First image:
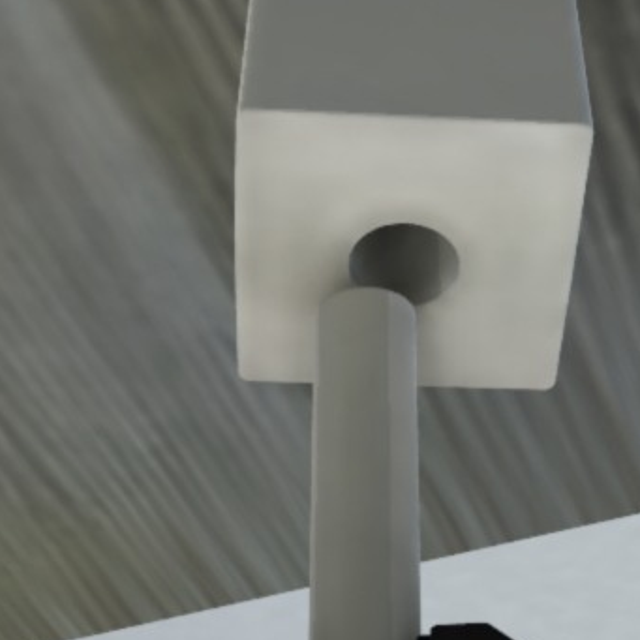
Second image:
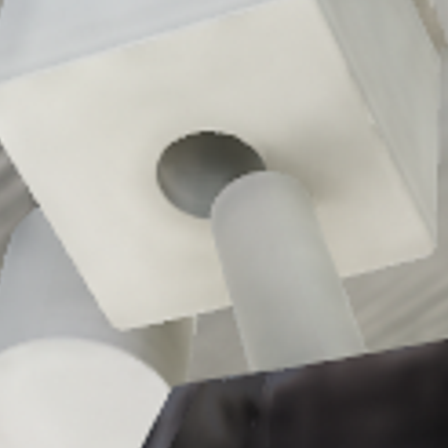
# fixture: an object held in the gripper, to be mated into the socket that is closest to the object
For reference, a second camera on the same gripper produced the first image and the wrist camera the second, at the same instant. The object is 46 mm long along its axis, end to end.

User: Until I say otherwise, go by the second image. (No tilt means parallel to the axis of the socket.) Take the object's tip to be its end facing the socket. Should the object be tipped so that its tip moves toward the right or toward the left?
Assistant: Its tip should move toward the right.
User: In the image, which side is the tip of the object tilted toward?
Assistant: Left
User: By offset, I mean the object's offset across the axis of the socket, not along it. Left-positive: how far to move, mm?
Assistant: 4.4 mm
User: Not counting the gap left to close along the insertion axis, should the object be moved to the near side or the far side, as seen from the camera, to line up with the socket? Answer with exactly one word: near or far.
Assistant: near
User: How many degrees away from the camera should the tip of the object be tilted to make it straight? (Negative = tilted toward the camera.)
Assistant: -9°
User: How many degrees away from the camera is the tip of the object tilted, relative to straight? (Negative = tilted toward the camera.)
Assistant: 9°
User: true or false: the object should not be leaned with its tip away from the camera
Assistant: true
